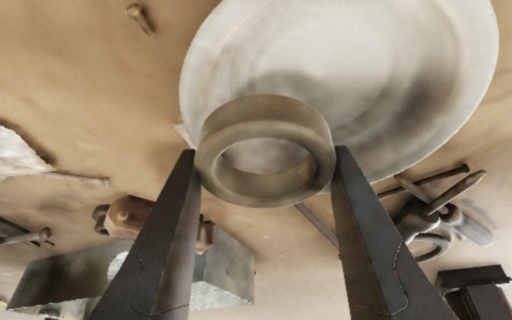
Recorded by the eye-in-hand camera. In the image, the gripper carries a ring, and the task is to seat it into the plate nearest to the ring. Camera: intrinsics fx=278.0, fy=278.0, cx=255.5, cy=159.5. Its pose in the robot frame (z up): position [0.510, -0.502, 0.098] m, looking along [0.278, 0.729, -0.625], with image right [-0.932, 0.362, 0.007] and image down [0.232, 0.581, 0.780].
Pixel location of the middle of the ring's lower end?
[264, 145]
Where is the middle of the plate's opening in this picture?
[326, 119]
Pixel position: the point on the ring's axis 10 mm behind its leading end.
[264, 166]
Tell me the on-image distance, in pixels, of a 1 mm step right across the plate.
2.8
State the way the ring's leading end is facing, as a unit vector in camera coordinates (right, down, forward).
[0.00, -0.77, 0.63]
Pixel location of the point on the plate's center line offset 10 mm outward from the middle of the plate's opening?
[331, 139]
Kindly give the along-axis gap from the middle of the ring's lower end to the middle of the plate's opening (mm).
3.9
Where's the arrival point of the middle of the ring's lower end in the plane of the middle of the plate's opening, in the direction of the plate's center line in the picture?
[263, 137]
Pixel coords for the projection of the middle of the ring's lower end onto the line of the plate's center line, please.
[328, 127]
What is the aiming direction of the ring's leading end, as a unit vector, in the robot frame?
[-0.01, 0.01, -1.00]
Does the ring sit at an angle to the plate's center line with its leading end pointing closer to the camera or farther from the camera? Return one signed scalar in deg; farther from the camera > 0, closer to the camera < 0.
0.6
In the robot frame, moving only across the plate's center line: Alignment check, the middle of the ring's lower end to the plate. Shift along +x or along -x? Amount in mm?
24.3 mm -x
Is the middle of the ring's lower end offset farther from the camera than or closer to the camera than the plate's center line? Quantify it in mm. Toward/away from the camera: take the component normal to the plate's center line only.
5.0 mm farther
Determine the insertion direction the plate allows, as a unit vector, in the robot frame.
[0.00, 0.00, -1.00]
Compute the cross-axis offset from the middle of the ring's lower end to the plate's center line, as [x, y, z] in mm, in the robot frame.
[-24.3, -0.8, 0.0]
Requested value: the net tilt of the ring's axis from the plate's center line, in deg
0.9
